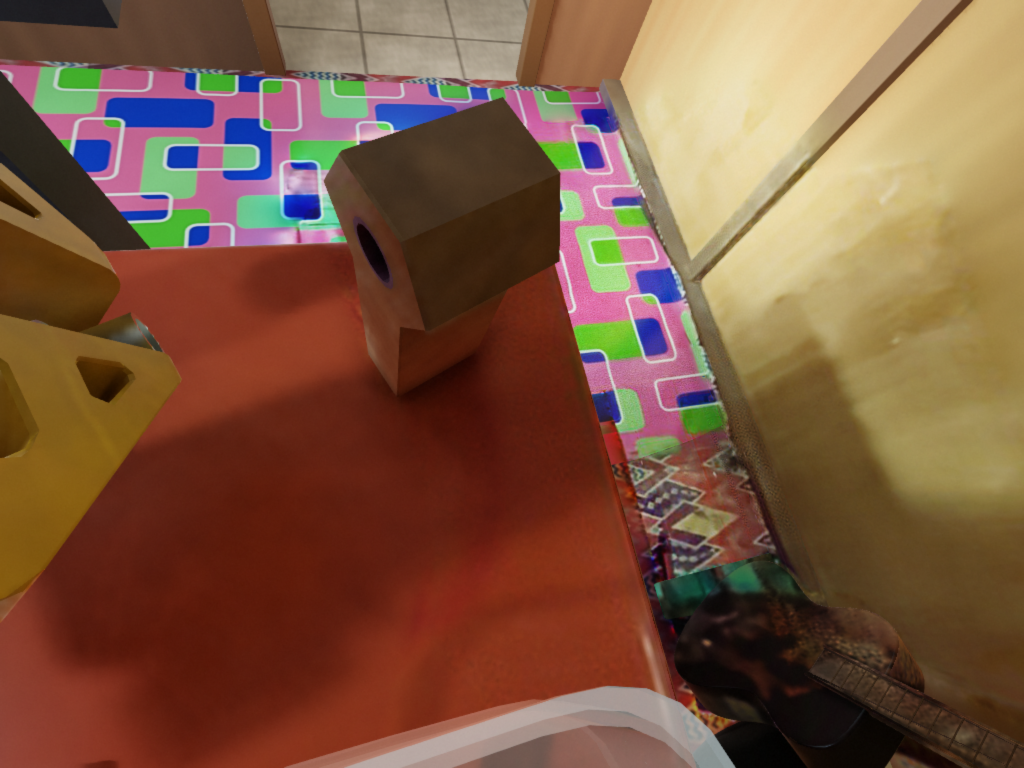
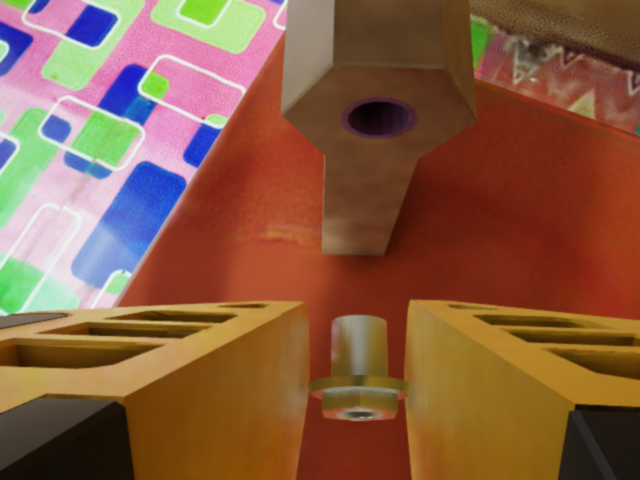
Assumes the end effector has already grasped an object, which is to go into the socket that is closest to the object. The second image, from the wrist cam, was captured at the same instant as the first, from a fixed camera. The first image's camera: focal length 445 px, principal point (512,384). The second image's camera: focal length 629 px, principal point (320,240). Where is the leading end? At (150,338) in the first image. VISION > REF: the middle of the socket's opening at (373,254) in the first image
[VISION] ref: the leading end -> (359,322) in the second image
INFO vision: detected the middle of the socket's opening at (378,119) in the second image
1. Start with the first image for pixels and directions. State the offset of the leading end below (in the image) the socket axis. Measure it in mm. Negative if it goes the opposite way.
-1.4

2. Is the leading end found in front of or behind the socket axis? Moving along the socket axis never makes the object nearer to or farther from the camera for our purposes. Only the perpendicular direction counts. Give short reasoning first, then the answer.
The first image: leading end at (150,338), socket at (373,254)
The second image: leading end at (359,322), socket at (378,119)
Let g be the gap along the axis, d the offset away from the first image's camera, and s the offset downward in the first image
s ≈ -1.4 mm
In the first image it looks 32.8 mm out along the axis: 0.97 g + 0.25 d = 32.8
In the second image it looks -3.0 mm across the axis (right is positive): -0.59 d + 0.8 s = -3.0
Solving: g = 33.0 mm, d = 3.2 mm
So: behind

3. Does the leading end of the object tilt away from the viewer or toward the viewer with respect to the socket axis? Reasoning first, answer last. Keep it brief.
If it were straight, the object would be seen about 100° from end-on
It's seen about 98° from end-on
Its tail end leans 100 - 98 = 2° toward the viewer, so its leading end points away from the viewer
So: away

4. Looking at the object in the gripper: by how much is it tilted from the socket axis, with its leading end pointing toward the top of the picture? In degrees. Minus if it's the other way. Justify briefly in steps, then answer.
Leading end at (150,338)
10 mm back along its center line: (66,372)
If it were straight, that would be at (68,373)
The difference has a component of 1.0 px toward the top of the picture
At about 8.65 px/mm, that's 1.0 / 8.65 = 0.1 mm
Its tail end leans asin(0.1 / 10) = 1° that way, so its leading end points toward the bottom of the picture
So: -1
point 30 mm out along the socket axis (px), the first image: (177,339)
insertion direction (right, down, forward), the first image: [0.79, -0.50, 0.37]
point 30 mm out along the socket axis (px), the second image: (379,299)
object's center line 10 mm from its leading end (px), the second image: (359,393)
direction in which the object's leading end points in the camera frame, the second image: [0.02, -0.92, 0.40]
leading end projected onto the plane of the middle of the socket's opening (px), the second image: (360,124)
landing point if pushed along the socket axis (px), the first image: (364,247)
